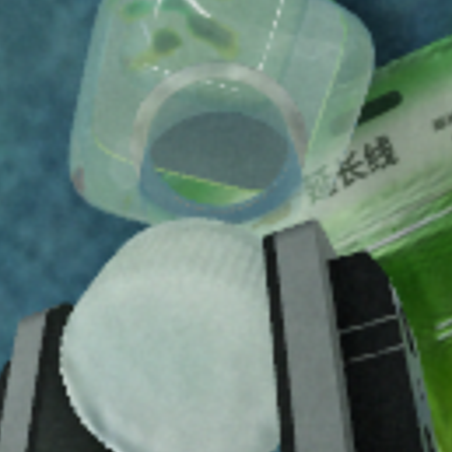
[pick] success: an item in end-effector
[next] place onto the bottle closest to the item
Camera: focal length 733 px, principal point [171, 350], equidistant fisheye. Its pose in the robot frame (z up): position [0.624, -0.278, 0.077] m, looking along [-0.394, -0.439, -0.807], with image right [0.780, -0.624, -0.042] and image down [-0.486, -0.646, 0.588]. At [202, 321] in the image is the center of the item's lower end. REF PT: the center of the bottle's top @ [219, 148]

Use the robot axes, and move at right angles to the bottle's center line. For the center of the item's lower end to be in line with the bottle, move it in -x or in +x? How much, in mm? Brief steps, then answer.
Move right ≈ 3.0 mm, along [0.80, -0.59, 0.00]
Move away from the camera ≈ -13.3 mm, along [-0.59, -0.80, 0.00]
x: 3.0 × 0.8 + -13.3 × -0.59 = 10.2 mm
Answer: +x, 10.2 mm

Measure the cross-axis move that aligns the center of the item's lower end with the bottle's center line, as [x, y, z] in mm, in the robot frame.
[10.3, 8.9, 0.0]

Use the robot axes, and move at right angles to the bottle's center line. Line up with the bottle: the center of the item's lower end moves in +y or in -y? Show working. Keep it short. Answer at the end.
Move right ≈ 3.0 mm, along [0.80, -0.59, 0.00]
Move away from the camera ≈ -13.3 mm, along [-0.59, -0.80, 0.00]
y: 3.0 × -0.59 + -13.3 × -0.8 = 8.9 mm
Answer: +y

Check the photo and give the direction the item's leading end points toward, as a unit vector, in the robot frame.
[0.09, -0.19, -0.98]

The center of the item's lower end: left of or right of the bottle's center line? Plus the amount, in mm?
left, 3.0 mm

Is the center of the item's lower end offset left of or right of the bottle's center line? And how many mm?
left, 3.0 mm

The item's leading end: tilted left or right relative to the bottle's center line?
right

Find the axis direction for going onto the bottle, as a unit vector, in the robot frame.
[0.00, 0.00, -1.00]

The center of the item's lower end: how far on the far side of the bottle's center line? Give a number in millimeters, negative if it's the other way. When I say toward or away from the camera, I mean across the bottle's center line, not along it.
+13.3
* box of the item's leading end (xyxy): [98, 217, 312, 411]
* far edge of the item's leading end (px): [202, 410]
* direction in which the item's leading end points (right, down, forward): [0.23, -0.50, 0.84]
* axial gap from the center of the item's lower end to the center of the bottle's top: 36.2 mm
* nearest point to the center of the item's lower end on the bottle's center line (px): [223, 239]
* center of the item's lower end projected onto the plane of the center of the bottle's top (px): [203, 214]
